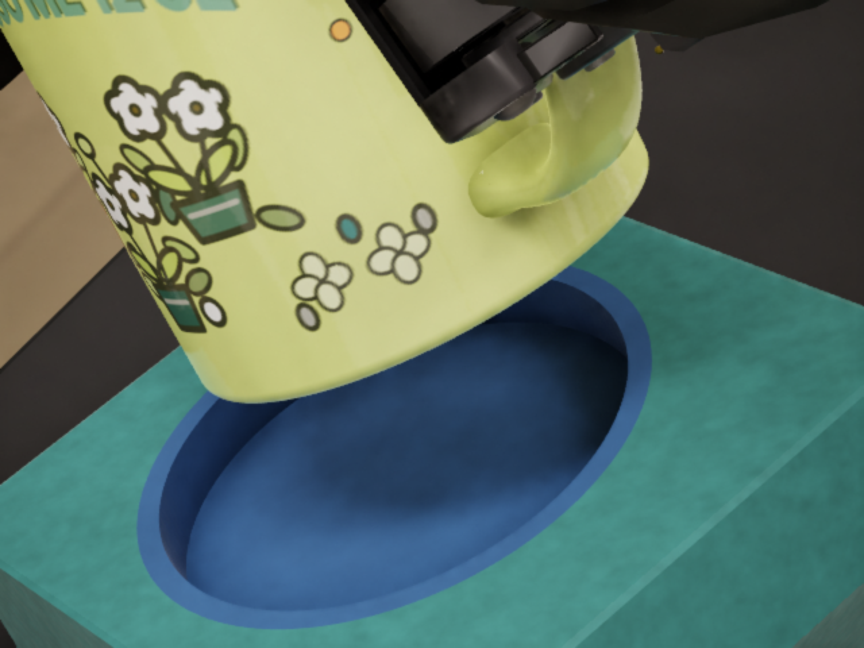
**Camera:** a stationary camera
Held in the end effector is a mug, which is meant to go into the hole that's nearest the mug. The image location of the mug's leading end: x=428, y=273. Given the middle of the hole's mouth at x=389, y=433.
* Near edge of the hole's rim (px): x=451, y=568
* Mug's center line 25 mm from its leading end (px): x=360, y=145
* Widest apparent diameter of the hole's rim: 505 px
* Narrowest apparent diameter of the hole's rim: 277 px
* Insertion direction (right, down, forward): [0.37, 0.77, 0.53]
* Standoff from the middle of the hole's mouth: 23.8 mm
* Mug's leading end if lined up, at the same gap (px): x=336, y=327
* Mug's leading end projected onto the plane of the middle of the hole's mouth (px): x=478, y=380
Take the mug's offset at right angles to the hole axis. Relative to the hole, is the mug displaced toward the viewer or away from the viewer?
Away from the viewer
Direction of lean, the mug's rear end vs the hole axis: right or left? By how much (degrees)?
2 deg left
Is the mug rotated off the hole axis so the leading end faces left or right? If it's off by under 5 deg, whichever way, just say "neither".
neither
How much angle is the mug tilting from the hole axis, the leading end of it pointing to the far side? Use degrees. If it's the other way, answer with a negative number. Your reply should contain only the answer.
-15
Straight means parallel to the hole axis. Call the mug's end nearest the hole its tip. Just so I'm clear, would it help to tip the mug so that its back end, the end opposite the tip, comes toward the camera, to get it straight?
Yes
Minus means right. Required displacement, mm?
17.8 mm
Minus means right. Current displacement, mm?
-17.8 mm
